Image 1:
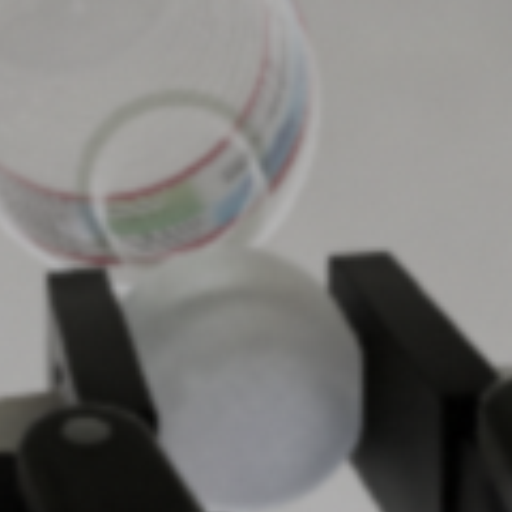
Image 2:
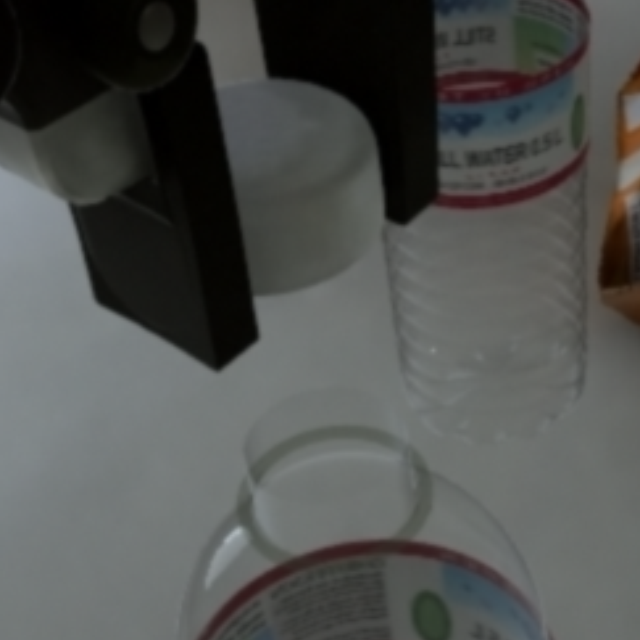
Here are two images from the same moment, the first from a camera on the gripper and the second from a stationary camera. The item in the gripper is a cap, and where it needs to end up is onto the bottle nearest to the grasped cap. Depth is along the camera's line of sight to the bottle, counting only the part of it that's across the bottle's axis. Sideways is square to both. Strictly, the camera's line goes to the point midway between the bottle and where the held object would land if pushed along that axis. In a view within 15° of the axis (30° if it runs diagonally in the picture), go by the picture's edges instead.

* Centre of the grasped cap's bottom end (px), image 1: x=222, y=360
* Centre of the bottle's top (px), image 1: x=187, y=211
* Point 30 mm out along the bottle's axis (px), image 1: x=236, y=306
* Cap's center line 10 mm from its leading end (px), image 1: x=241, y=399
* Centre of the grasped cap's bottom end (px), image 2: x=267, y=221
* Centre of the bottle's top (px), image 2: x=324, y=443
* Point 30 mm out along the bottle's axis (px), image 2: x=290, y=265
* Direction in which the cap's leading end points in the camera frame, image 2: [0.04, 0.66, 0.75]
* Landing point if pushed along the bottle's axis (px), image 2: x=307, y=418
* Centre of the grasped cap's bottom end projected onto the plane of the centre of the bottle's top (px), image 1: x=171, y=248
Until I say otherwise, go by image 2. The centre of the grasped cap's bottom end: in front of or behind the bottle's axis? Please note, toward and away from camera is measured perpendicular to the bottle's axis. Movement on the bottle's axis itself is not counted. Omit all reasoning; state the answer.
Behind
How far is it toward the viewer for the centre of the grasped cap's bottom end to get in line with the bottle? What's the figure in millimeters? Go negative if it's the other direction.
5.4
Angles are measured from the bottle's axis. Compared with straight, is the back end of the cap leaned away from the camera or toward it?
Toward the camera
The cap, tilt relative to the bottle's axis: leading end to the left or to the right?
Left
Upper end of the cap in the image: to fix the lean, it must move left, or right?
left
